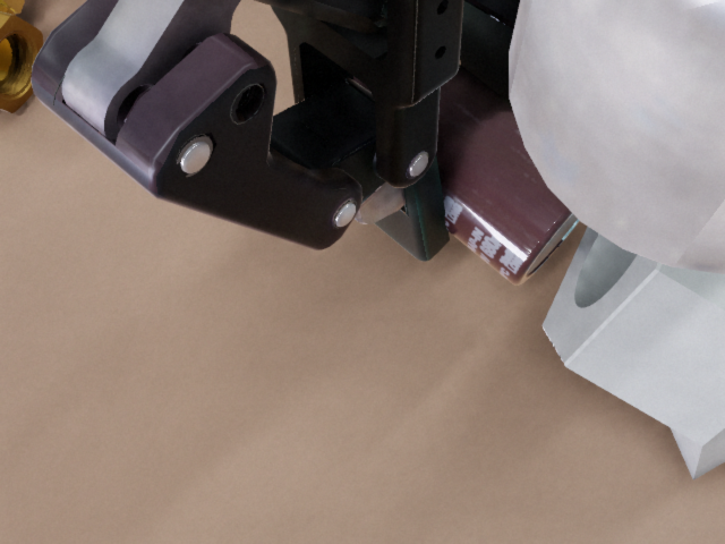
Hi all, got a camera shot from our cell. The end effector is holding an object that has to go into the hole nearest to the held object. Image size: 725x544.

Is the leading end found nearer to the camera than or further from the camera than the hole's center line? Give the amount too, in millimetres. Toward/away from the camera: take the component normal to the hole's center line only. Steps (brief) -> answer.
Leading end at (562, 234), hole at (618, 240)
Gap along the axis ≈ 7.7 mm
Pushed straight in, it lands at (593, 252)
Its miss has a component of 15.4 px further from the camera
Scale that way ≈ 1.33 px/mm
Offset = 15.4 / 1.33 = 11.6 mm
Answer: Further, 11.6 mm

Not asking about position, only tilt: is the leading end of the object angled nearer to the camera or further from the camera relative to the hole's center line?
Nearer
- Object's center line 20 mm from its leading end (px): (489, 175)
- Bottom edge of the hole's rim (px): (577, 306)
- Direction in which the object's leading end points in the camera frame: [0.74, 0.63, -0.21]
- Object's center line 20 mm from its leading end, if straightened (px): (481, 186)
